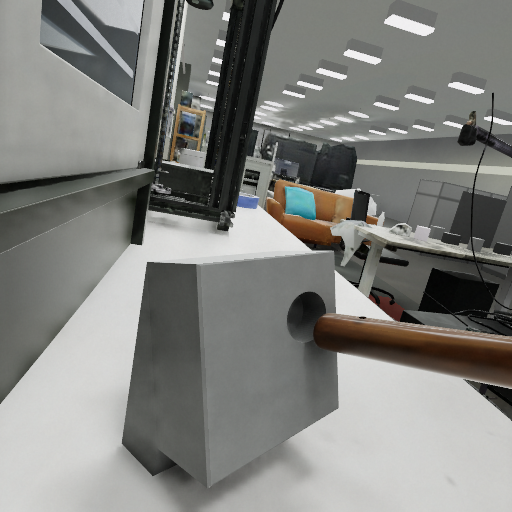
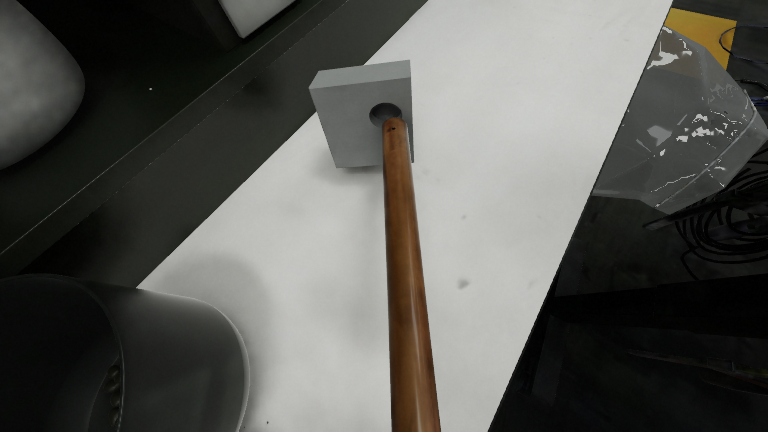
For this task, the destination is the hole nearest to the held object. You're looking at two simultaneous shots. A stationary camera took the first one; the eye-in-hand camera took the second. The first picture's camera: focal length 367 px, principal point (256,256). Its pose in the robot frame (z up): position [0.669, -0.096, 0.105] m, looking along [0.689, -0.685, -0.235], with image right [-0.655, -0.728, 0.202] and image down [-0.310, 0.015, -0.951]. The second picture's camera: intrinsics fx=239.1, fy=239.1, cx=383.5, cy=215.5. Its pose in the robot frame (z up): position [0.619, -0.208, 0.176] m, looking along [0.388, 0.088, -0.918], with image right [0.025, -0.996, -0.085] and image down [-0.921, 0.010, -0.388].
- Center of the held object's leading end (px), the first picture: (322,330)
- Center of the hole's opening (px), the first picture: (307,316)
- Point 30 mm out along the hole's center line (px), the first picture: (390,330)
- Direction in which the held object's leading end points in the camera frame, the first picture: [-0.73, -0.01, 0.69]
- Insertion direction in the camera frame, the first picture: [-0.69, -0.01, 0.73]
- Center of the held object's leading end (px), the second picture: (394,125)
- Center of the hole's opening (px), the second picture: (385,116)
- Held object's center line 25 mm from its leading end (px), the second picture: (395,147)
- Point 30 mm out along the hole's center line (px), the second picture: (383,142)
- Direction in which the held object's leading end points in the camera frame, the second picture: [-0.01, -0.76, 0.65]
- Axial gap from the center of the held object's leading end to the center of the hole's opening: 2 mm
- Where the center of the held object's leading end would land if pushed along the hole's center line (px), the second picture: (394,123)
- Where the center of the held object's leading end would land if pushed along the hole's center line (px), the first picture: (317,329)
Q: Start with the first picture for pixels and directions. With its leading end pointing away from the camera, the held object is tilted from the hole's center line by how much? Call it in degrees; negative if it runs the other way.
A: -3
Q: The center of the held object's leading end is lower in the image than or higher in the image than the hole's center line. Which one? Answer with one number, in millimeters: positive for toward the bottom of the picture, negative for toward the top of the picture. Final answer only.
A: 4
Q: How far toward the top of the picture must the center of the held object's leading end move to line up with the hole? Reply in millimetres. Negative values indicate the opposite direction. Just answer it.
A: 4
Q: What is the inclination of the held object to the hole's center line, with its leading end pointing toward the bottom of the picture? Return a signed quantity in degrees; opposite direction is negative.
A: 1
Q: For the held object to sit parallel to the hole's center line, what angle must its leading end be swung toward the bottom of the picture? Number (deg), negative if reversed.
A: -1
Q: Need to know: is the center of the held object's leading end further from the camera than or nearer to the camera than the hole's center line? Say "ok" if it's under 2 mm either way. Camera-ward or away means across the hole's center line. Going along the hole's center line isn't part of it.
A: Further
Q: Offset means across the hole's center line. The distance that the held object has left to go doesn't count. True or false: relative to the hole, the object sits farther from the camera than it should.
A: True
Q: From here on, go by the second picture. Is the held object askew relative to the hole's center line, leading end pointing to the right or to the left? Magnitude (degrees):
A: 3° left
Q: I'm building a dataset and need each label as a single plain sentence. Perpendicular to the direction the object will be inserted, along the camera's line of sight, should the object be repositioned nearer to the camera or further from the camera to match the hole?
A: It should be repositioned nearer to the camera.
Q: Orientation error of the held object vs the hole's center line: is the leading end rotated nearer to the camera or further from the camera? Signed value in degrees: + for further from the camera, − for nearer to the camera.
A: 0
